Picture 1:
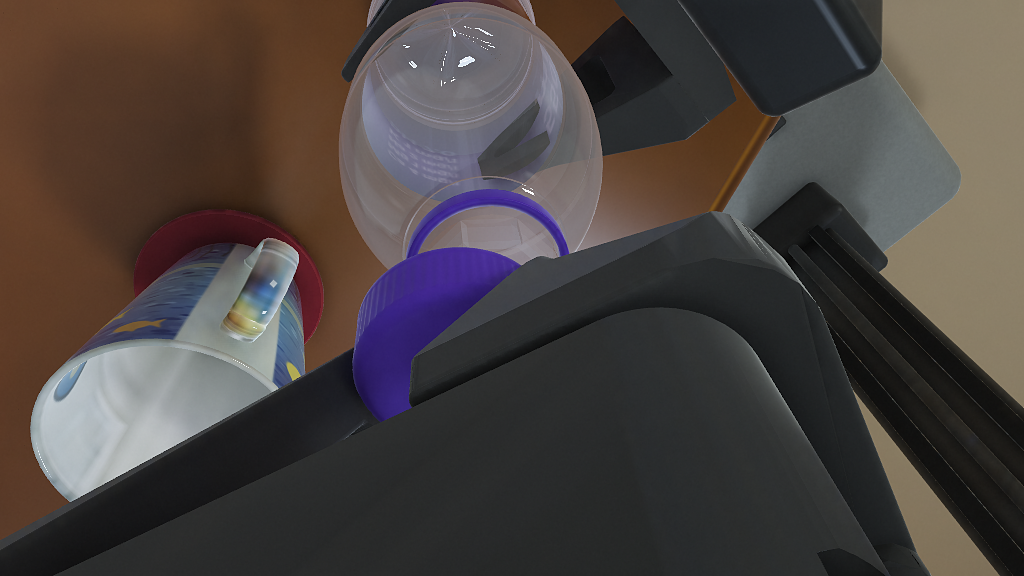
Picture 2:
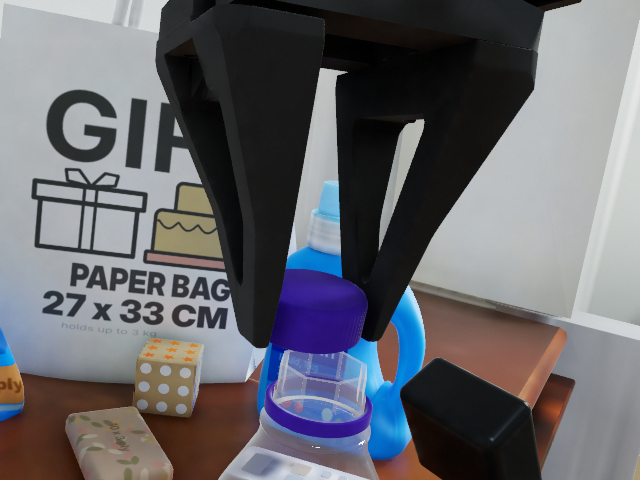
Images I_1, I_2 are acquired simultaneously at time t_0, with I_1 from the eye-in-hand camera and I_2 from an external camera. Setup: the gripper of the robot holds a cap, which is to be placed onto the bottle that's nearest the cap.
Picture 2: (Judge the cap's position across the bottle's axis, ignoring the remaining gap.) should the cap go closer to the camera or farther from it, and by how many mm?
closer to the camera, 1.4 mm
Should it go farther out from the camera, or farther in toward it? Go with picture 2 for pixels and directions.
Farther in toward the camera, 1.4 mm.
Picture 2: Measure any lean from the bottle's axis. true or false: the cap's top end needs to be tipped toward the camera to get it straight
false
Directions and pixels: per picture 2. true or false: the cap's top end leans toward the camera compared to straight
true
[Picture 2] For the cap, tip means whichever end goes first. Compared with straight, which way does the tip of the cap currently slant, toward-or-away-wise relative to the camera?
Away from the camera
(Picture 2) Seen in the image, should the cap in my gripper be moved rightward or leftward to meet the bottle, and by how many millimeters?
Rightward, 6.4 mm
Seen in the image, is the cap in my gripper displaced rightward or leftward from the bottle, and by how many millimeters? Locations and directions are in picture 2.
Leftward, 6.4 mm
